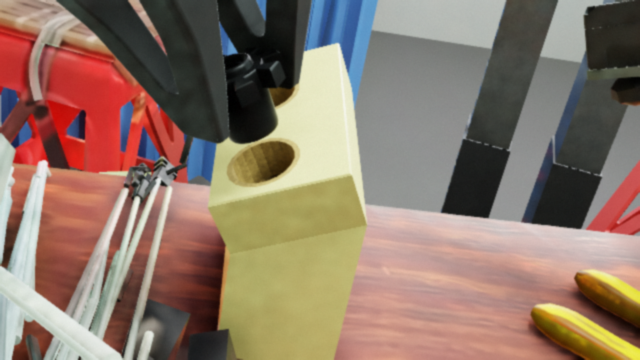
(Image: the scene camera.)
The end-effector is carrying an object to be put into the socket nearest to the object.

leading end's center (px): (254, 131)
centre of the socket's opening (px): (263, 161)
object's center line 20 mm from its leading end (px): (227, 62)
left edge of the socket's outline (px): (232, 173)
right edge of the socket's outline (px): (294, 149)
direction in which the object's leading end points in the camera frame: [0.30, 0.81, 0.50]
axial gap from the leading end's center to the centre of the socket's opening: 12.5 mm
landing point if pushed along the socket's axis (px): (269, 168)
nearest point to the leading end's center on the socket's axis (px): (248, 125)
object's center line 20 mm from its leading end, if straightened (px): (229, 66)

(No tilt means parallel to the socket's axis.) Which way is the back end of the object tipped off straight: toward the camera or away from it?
The back end is tipped away from the camera.

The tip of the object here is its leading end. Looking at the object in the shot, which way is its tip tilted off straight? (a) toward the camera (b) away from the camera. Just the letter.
a

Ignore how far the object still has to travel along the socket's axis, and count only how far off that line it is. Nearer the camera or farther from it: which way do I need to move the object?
Farther from it.

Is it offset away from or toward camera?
Toward

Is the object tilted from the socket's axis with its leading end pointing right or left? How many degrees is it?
right, 0.4°

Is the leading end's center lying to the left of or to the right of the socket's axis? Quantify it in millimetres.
right, 0.9 mm

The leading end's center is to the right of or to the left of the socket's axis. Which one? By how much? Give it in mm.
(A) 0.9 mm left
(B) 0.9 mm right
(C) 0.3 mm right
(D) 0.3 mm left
B
